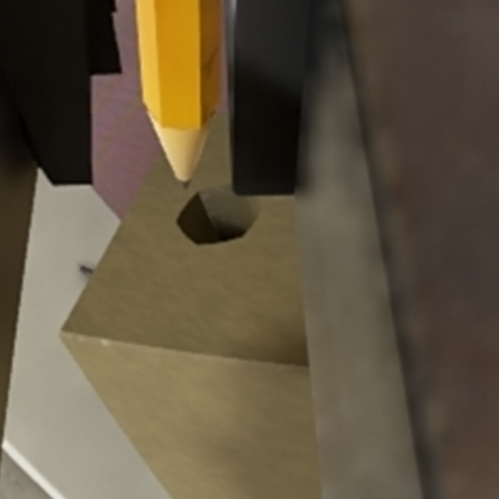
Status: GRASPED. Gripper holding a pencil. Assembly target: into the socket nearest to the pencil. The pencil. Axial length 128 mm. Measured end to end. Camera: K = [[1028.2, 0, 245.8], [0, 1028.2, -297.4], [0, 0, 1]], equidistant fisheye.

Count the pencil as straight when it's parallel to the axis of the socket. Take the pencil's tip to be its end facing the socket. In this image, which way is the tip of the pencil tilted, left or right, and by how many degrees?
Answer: Left, 11 degrees
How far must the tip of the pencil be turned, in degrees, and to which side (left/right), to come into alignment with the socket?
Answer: 11 degrees, right
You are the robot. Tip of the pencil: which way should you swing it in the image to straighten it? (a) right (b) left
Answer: a
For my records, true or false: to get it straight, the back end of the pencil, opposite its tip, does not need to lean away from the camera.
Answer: False
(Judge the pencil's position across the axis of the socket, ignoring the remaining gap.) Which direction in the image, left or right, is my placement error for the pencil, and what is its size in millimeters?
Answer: Left, 2.5 mm
